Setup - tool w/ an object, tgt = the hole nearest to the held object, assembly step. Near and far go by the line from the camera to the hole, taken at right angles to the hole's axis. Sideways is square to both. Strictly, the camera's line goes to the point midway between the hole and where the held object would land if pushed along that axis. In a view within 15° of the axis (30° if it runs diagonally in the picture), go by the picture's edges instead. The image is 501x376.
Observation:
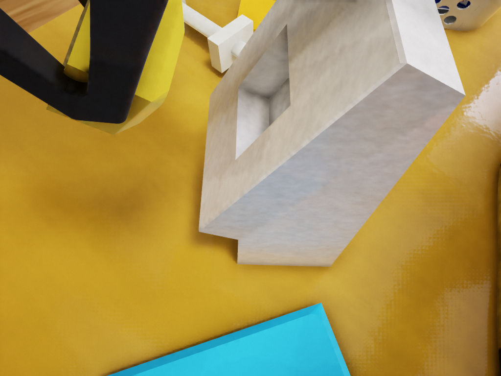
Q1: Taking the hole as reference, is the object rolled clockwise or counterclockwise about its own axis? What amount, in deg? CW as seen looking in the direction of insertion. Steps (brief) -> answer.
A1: Across its leading end, its midline runs from (147, 119) to (170, 39)
Matched to the hole, that would run from (152, 114) to (165, 45)
So it's rolled about 14° clockwise
Answer: clockwise, 14°
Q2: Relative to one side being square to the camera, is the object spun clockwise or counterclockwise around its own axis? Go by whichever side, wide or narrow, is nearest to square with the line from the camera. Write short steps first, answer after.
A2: Across its leading end, its midline runs from (147, 119) to (170, 39)
Square to the camera, that would run from (141, 120) to (178, 33)
So it's rolled about 30° counterclockwise
Answer: counterclockwise
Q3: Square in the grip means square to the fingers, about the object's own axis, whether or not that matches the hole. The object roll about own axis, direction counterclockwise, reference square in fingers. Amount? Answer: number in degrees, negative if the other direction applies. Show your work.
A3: Across its leading end, its midline runs from (147, 119) to (170, 39)
Square in the fingers, that would run from (151, 115) to (166, 43)
So it's rolled about 11° clockwise
Answer: -11
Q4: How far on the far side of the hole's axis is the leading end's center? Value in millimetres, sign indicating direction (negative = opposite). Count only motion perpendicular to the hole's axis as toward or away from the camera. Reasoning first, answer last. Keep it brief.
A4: Leading end at (159, 77), hole at (260, 94)
Gap along the axis ≈ 34.9 mm
Pushed straight in, it lands at (260, 115)
Its miss has a component of 7.8 px toward the camera
Scale that way ≈ 1.14 px/mm
Offset = 7.8 / 1.14 = 6.8 mm
Answer: -6.8
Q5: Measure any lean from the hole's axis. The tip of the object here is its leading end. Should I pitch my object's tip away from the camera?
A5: No.
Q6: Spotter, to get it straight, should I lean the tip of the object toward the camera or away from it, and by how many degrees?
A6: Toward the camera, 5°
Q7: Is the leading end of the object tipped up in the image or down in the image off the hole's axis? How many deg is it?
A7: down, 6°
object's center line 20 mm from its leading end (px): (90, 44)
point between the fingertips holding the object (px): (113, 69)
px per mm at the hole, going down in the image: 3.0
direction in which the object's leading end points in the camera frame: [0.80, 0.30, 0.52]
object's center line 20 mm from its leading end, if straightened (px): (88, 51)
